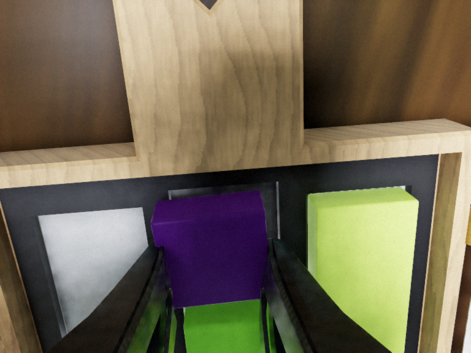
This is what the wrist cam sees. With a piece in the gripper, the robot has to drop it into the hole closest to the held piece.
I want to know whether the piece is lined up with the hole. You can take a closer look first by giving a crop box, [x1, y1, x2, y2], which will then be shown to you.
[50, 60, 340, 350]
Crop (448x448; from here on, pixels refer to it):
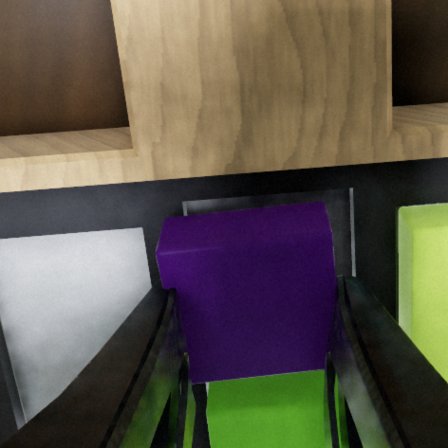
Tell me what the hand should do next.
Swing the piece's tail end 7° toward the camera, pivoting on its leading end. Turn it 2° clockwise, as seen from its tail end. Shift the piece 4 mm right. Then guide it straight in.
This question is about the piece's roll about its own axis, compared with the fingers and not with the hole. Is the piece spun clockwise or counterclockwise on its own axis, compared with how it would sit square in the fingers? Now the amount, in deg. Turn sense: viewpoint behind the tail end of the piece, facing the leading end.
6° counterclockwise
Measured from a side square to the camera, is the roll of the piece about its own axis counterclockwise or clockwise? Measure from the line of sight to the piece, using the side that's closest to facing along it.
counterclockwise
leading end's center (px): [253, 274]
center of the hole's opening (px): [274, 271]
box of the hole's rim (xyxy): [181, 187, 358, 348]
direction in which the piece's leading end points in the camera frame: [-0.05, -0.43, 0.90]
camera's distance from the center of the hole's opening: 11.2 cm
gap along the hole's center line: 2 mm
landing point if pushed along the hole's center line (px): [253, 269]
